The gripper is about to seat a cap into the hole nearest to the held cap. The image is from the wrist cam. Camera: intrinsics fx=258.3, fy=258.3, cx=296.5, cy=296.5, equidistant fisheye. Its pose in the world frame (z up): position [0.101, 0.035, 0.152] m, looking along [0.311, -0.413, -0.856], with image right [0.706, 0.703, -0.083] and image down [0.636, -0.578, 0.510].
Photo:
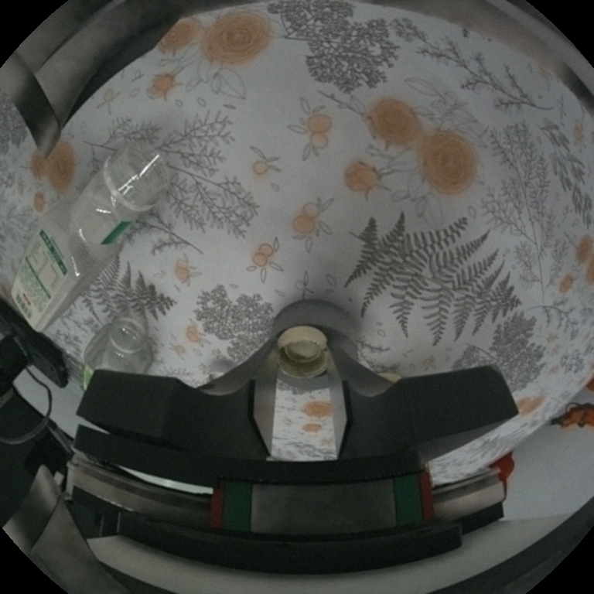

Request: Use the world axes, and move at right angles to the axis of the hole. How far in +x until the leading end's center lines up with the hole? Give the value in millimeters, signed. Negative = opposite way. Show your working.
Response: Move right ≈ 6.0 mm, along [0.73, 0.68, 0.00]
Move away from the camera ≈ 19.0 mm, along [0.68, -0.73, 0.00]
x: 6.0 × 0.73 + 19.0 × 0.68 = 17.3 mm
Answer: 17.3
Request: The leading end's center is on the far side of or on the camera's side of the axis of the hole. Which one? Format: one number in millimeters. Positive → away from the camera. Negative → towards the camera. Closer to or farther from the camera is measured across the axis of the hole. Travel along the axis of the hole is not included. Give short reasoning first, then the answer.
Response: Leading end at [302, 345], hole at [311, 361]
Gap along the axis ≈ 5.5 mm
Pushed straight in, it lands at [303, 339]
Its miss has a component of 21.5 px towards the camera
Scale that way ≈ 1.13 px/mm
Offset = 21.5 / 1.13 = 19.0 mm
Answer: -19.0
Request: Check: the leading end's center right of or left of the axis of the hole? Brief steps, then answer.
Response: Leading end at [302, 345], hole at [311, 361]
Gap along the axis ≈ 5.5 mm
Pushed straight in, it lands at [303, 339]
Its miss has a component of 9.3 px left
Scale that way ≈ 1.55 px/mm
Offset = 9.3 / 1.55 = 6.0 mm
Answer: Left
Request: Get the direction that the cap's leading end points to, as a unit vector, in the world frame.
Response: [-0.04, -0.04, -1.00]
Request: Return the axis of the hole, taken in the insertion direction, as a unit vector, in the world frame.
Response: [0.00, 0.00, -1.00]
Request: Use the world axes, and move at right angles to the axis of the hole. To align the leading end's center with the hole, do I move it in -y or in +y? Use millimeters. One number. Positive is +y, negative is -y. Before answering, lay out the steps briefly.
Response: Move right ≈ 6.0 mm, along [0.73, 0.68, 0.00]
Move away from the camera ≈ 19.0 mm, along [0.68, -0.73, 0.00]
y: 6.0 × 0.68 + 19.0 × -0.73 = -9.8 mm
Answer: -9.8
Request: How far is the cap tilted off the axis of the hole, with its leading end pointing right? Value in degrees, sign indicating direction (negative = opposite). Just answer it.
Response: -3
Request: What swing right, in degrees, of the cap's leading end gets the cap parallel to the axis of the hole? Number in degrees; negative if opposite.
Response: 3
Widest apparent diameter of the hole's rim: 49 px
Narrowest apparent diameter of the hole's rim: 34 px
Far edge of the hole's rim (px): [309, 377]
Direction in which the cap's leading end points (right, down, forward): [0.03, -0.51, 0.86]
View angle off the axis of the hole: 45°
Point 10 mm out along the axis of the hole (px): [310, 372]
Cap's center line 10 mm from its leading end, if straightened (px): [301, 356]
